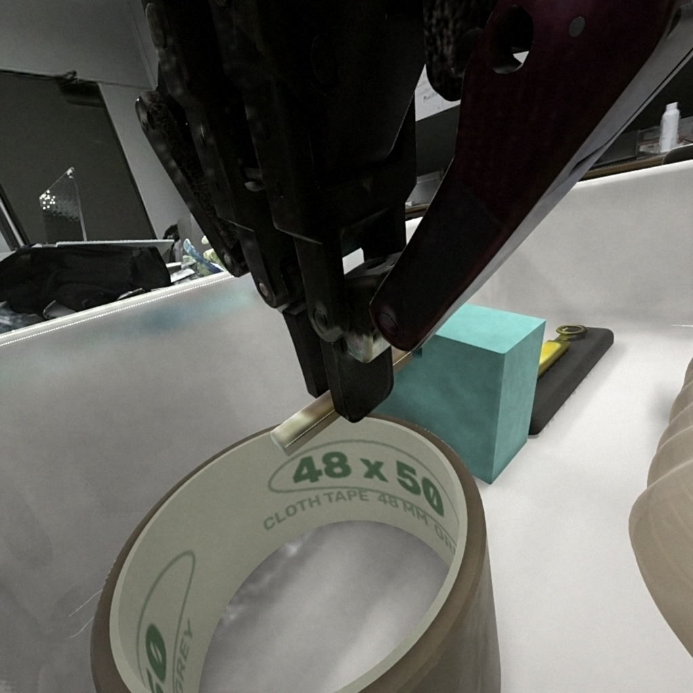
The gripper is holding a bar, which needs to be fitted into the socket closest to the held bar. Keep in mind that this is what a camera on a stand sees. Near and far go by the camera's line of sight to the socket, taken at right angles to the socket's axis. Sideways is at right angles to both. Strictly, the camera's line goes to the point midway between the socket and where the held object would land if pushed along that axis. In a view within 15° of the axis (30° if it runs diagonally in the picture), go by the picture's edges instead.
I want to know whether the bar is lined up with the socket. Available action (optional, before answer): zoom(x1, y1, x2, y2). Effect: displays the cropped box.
zoom(360, 280, 460, 380)
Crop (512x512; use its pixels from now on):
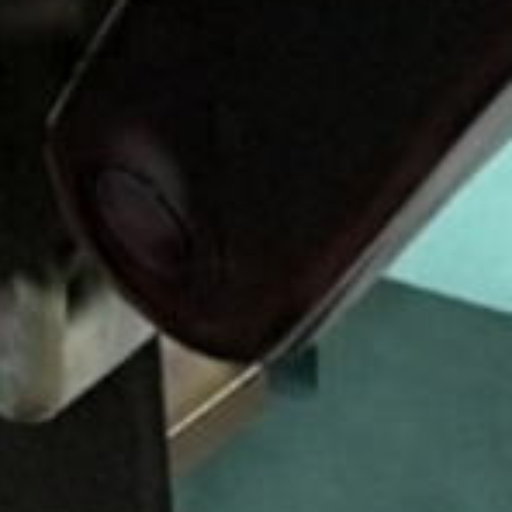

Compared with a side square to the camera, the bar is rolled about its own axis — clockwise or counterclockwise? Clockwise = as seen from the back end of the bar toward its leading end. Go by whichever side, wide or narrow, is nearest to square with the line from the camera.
counterclockwise

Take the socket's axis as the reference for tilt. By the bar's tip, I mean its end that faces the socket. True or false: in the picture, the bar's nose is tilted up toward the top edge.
True

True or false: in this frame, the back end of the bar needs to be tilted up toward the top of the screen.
True

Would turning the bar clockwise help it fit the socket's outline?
No.

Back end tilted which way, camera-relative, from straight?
Away from the camera.

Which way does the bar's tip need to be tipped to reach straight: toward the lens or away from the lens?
Away from the lens, by 6°.

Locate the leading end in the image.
(222, 363)

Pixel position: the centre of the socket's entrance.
(263, 353)

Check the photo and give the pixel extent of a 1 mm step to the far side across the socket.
8.9

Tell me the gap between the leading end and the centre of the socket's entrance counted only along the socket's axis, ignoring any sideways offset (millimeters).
5.5

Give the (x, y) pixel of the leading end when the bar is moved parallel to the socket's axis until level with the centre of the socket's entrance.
(267, 336)

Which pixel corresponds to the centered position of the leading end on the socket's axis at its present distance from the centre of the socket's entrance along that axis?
(218, 380)
